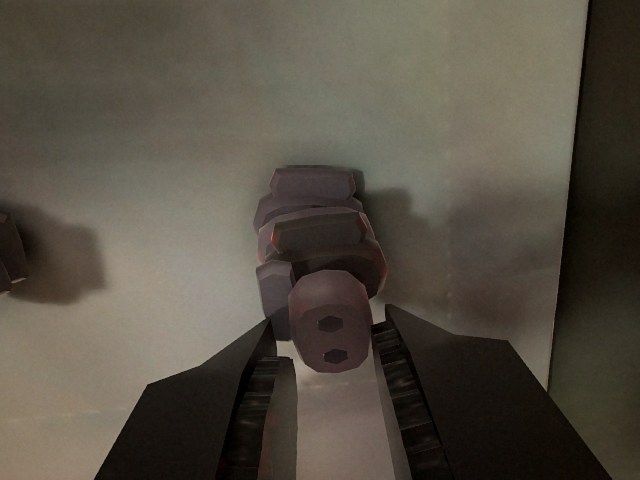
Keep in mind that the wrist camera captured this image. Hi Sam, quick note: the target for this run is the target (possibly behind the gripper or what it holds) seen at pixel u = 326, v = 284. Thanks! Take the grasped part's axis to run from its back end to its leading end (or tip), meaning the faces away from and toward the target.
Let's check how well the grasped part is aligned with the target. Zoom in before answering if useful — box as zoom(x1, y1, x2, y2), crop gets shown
zoom(220, 210, 420, 410)
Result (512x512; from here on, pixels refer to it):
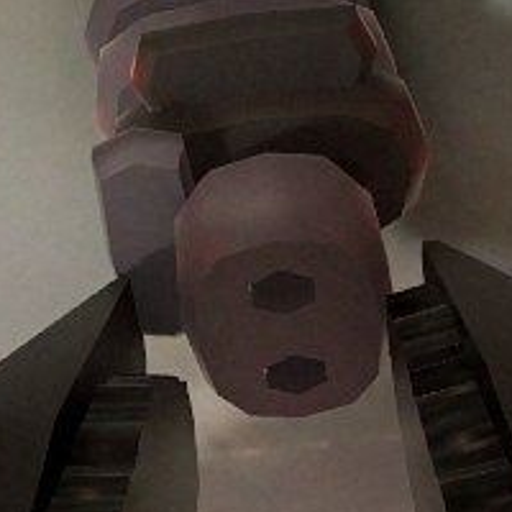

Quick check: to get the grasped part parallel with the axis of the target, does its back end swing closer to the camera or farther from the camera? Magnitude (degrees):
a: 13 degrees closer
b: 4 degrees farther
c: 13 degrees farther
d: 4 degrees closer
a

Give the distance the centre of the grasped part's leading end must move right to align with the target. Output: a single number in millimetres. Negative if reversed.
-0.1

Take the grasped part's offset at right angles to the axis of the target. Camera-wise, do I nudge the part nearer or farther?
nearer

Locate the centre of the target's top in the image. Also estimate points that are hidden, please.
(271, 190)

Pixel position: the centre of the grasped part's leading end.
(280, 247)

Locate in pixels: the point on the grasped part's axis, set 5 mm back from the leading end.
(286, 307)

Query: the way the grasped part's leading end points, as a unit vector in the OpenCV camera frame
[-0.07, -0.70, 0.71]

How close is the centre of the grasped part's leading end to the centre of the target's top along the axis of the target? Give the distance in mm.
2.6 mm

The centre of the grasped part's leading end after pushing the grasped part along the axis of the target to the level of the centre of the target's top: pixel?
(277, 224)

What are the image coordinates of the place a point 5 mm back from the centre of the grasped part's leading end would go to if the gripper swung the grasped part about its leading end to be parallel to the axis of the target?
(286, 295)
